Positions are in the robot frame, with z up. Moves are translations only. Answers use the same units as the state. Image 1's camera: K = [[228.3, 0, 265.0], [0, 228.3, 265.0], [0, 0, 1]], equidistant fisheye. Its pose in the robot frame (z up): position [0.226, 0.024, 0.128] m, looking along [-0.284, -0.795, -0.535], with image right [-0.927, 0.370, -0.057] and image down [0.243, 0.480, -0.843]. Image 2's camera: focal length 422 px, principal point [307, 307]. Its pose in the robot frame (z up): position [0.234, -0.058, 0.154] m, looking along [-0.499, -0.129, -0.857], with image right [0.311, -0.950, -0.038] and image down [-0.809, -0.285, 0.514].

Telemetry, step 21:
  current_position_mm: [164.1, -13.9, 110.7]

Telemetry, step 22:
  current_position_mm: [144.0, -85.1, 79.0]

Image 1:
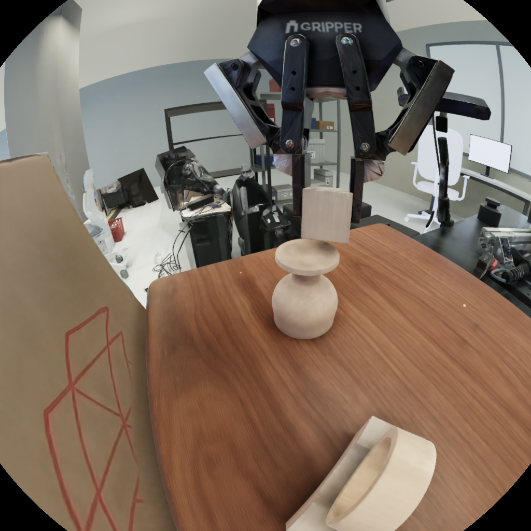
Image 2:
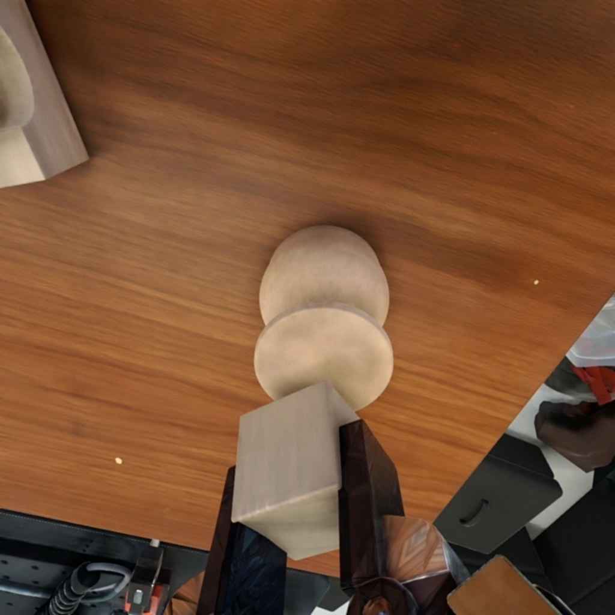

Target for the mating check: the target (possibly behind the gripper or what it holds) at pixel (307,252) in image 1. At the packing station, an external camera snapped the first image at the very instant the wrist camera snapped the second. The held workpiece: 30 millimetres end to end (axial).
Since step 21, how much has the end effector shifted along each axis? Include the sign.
[-20.1, -71.2, -31.7]
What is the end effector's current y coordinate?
-85.1 mm
